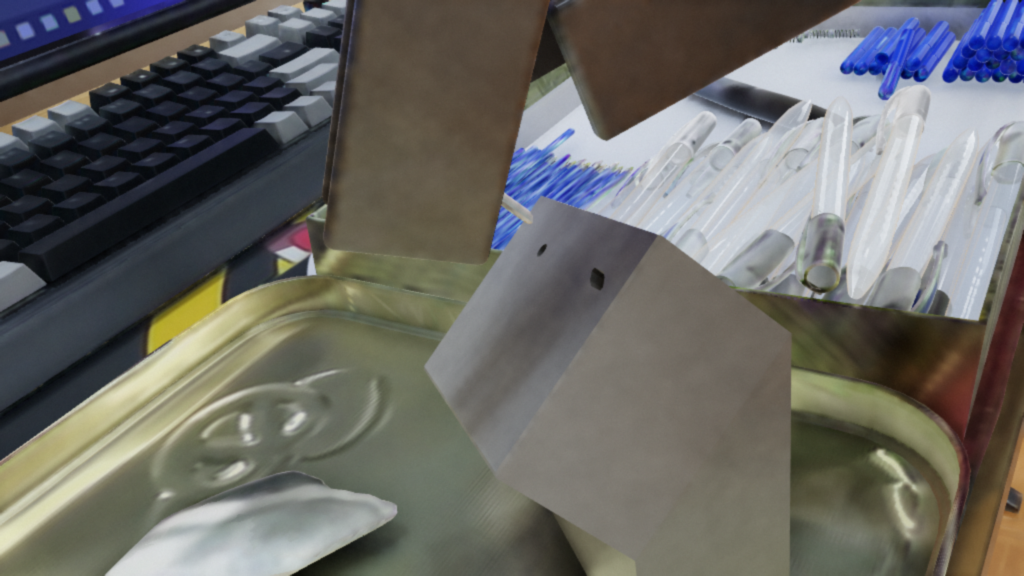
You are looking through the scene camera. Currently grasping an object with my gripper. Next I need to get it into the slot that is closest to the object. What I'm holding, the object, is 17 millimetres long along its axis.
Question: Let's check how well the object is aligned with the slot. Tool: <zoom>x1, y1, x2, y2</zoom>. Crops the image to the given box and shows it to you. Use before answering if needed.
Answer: <zoom>480, 170, 640, 330</zoom>
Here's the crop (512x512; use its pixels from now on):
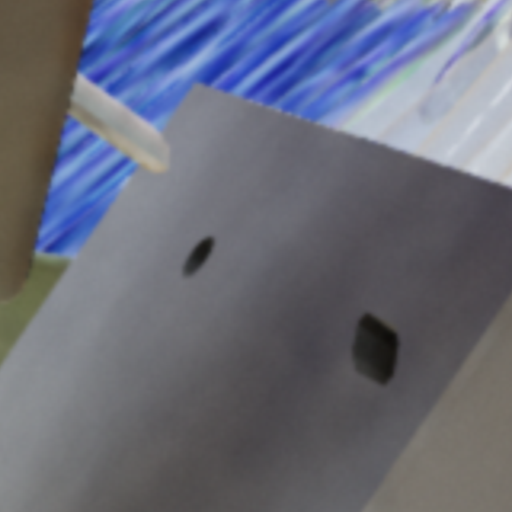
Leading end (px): (162, 157)
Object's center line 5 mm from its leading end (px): (87, 104)
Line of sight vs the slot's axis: 67 degrees
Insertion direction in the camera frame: [0.78, 0.53, 0.33]
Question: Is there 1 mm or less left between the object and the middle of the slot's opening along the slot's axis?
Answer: No
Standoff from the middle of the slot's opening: 16 mm
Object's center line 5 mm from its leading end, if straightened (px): (88, 104)
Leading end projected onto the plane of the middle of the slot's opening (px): (394, 323)
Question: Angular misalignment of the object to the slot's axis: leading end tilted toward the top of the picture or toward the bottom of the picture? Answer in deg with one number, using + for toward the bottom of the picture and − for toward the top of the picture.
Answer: 0
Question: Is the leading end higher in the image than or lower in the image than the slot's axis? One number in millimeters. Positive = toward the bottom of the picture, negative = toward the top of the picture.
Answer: -2
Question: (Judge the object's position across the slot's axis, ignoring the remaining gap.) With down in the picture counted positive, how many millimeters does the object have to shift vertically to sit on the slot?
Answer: 2 mm
